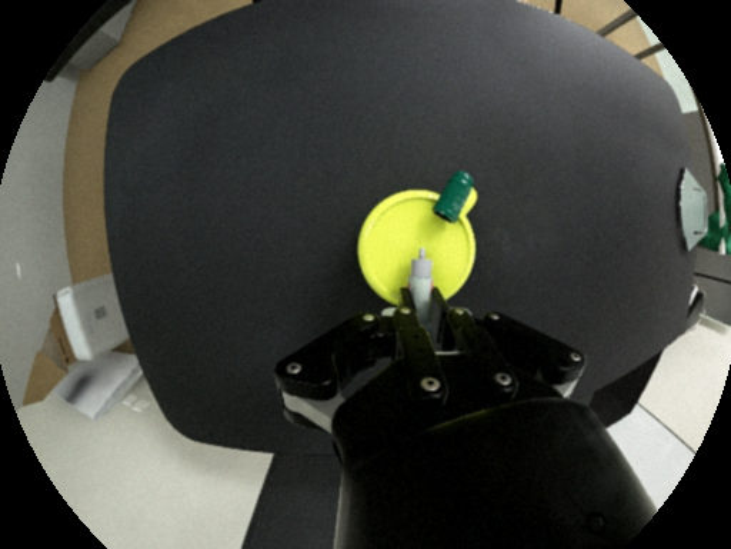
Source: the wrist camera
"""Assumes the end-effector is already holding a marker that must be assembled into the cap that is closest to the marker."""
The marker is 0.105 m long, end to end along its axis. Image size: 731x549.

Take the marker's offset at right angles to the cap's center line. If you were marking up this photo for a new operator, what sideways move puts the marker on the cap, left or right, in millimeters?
Right, 2.0 mm

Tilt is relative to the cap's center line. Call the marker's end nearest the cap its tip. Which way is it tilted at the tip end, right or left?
left

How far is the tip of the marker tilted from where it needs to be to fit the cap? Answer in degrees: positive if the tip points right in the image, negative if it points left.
-27.5°
